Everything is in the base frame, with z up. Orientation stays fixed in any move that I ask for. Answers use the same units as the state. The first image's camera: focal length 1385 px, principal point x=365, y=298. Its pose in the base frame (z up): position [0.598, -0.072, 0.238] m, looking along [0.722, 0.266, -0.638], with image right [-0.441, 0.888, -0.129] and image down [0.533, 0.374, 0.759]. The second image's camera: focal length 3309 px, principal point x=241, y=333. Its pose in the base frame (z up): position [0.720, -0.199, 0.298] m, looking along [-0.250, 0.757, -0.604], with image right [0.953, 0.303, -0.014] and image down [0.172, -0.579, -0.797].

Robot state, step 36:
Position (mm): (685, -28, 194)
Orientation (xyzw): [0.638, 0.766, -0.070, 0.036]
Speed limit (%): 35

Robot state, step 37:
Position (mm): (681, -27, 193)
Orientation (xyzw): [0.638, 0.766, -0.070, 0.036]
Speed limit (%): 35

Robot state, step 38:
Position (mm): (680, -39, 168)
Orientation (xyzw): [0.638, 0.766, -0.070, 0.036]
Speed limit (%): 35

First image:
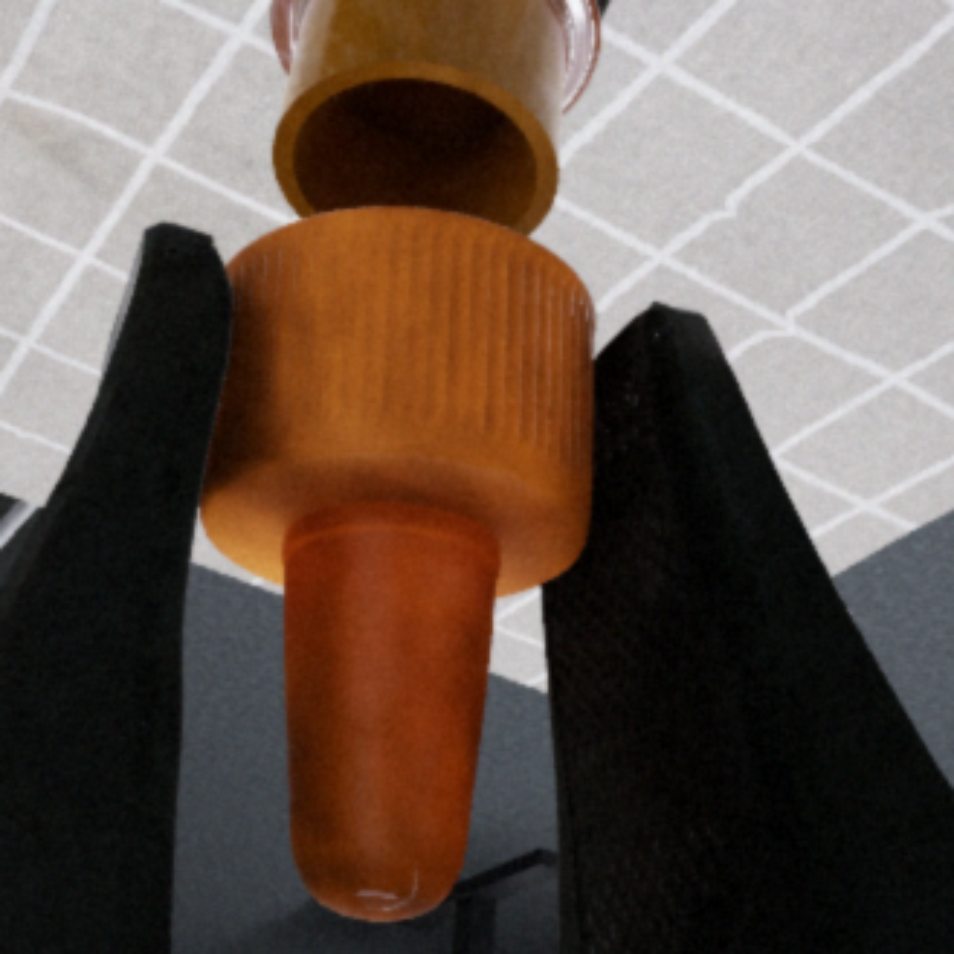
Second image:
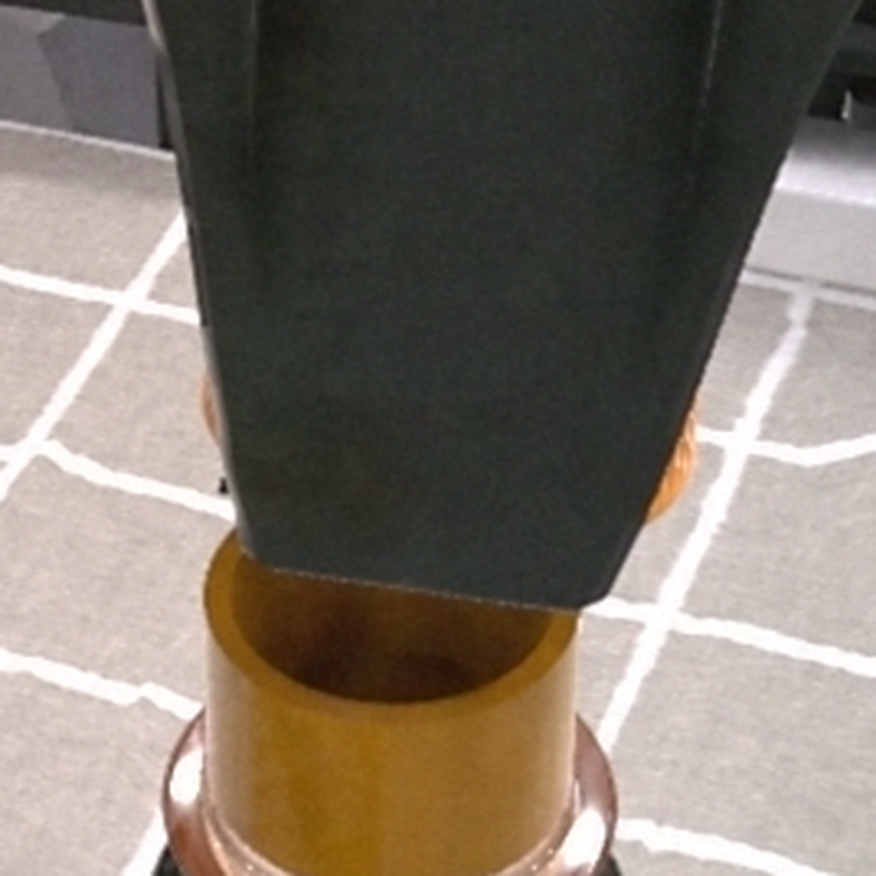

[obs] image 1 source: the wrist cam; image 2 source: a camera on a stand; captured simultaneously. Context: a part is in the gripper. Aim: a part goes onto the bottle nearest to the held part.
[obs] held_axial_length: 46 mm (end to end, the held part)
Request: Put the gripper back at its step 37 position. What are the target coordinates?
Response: (681, -27, 193)
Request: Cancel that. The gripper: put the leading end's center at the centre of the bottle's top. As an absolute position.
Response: (677, -41, 154)
